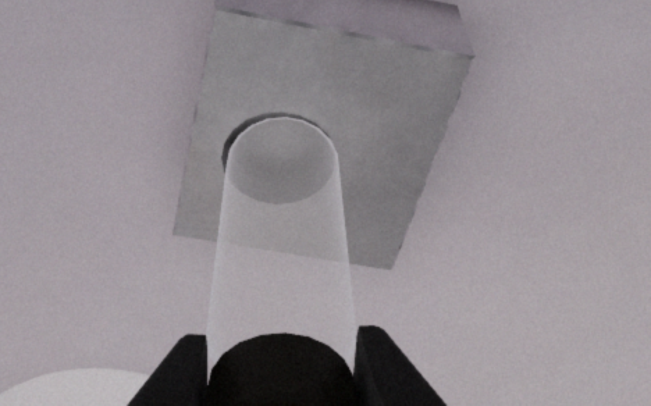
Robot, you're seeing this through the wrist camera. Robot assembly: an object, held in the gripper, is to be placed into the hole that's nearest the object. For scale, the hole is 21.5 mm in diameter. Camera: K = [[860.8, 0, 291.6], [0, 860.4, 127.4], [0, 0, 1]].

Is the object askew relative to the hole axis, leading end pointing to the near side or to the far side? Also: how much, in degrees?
Far side, 5.8°
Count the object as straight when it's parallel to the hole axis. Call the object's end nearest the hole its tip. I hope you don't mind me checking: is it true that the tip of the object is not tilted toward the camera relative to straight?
Yes
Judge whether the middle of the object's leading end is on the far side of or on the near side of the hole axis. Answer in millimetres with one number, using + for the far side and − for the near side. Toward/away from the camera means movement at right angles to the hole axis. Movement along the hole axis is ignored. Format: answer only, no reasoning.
-0.7
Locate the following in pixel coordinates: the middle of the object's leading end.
(282, 162)
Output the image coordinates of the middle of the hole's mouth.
(278, 159)
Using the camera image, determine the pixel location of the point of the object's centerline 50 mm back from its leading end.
(281, 348)
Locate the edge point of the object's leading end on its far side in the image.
(282, 209)
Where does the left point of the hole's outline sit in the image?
(221, 159)
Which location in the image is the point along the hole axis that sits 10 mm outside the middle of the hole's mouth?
(278, 192)
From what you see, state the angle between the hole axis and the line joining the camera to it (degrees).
36.3°
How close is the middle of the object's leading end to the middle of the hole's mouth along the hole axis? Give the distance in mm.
1.9 mm
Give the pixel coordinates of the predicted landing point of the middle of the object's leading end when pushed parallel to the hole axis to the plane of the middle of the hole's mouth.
(282, 157)
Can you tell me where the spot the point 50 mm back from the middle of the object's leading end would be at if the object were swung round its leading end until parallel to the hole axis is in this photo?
(280, 374)
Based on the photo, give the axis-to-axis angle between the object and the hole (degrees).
5.8°
